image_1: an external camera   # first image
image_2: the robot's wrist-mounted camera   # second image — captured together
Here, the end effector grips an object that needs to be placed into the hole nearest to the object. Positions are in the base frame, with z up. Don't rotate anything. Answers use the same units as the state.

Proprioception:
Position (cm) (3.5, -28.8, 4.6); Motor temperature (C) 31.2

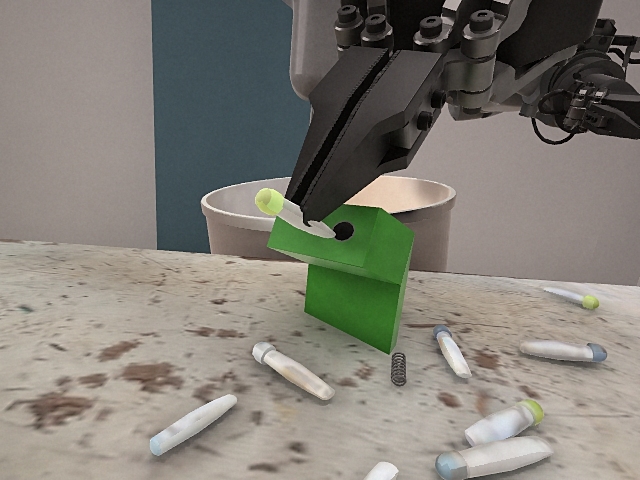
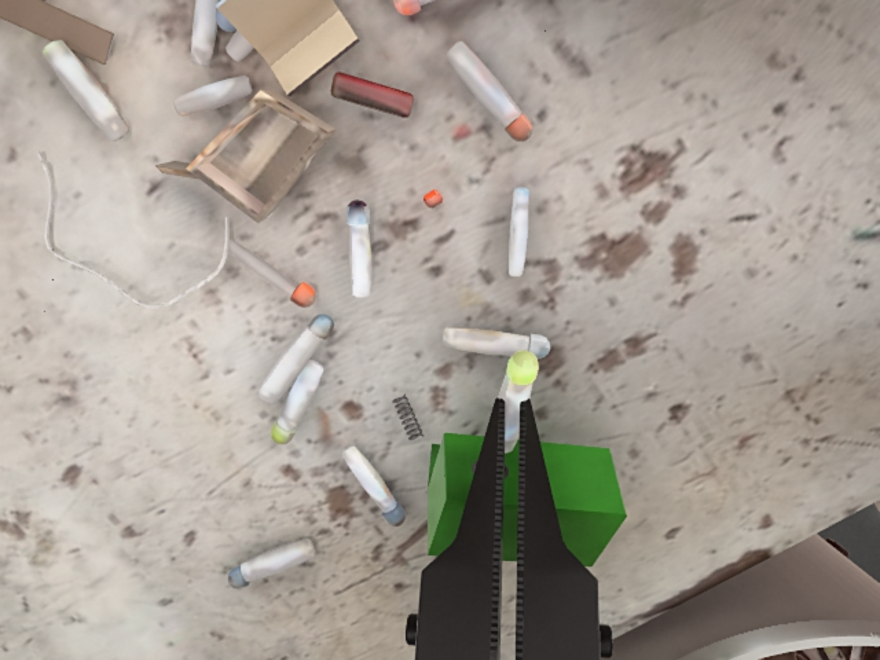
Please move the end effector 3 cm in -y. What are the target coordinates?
(3.5, -31.8, 4.6)
